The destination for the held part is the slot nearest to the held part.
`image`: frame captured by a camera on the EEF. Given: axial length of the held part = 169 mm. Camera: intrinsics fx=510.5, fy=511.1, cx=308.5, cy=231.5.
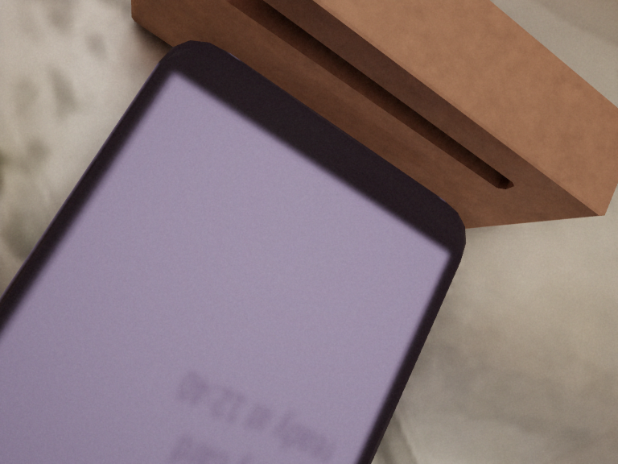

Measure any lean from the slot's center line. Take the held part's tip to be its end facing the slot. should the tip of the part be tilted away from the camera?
no
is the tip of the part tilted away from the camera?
yes
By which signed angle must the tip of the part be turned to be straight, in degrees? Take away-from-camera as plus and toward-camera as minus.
-2°
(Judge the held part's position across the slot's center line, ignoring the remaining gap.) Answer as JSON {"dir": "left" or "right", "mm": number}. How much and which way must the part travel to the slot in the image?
{"dir": "right", "mm": 0.8}
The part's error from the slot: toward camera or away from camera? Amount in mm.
Away from camera, 4.9 mm.
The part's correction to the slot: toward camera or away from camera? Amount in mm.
Toward camera, 4.9 mm.
